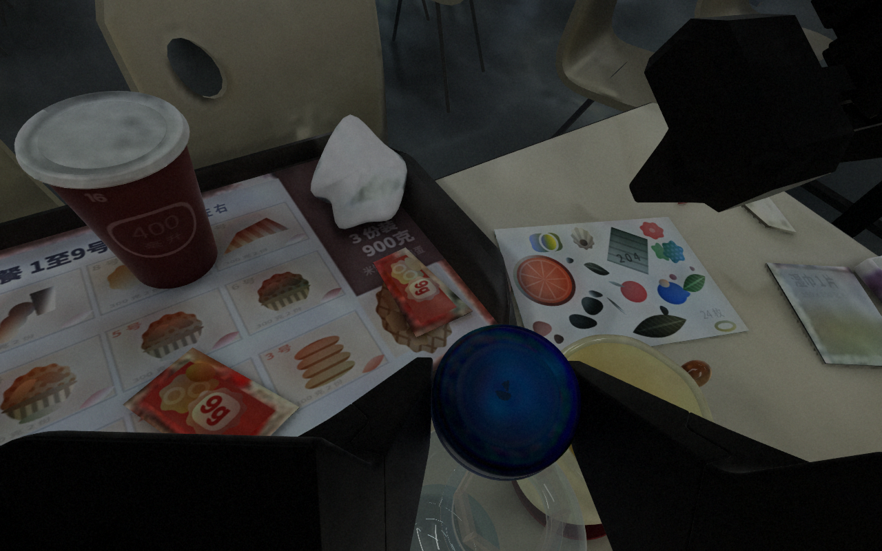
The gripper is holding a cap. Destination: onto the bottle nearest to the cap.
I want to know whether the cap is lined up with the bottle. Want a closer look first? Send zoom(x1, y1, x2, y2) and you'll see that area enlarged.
zoom(310, 151, 710, 551)
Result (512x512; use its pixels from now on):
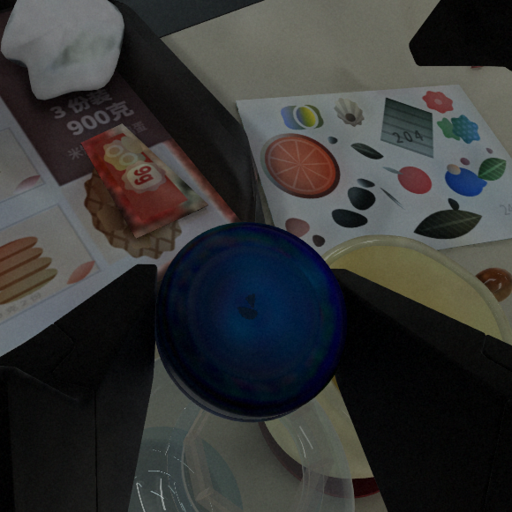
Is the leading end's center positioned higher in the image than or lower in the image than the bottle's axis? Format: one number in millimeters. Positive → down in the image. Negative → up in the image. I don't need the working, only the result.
-18
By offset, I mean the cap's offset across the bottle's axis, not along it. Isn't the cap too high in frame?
Yes
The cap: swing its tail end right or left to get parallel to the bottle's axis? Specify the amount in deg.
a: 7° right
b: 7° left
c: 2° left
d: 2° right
a
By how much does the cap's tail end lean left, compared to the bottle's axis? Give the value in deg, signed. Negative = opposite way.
7
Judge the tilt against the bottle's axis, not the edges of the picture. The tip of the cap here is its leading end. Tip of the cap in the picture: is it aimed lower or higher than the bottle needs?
higher
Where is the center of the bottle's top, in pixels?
(263, 445)
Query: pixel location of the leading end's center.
(241, 327)
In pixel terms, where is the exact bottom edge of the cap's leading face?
(246, 422)
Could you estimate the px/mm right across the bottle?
5.1
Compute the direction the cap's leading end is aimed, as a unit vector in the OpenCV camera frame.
[-0.01, 0.46, 0.89]
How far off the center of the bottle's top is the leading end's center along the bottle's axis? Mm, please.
14 mm
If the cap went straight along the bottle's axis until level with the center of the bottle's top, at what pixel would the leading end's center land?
(225, 350)
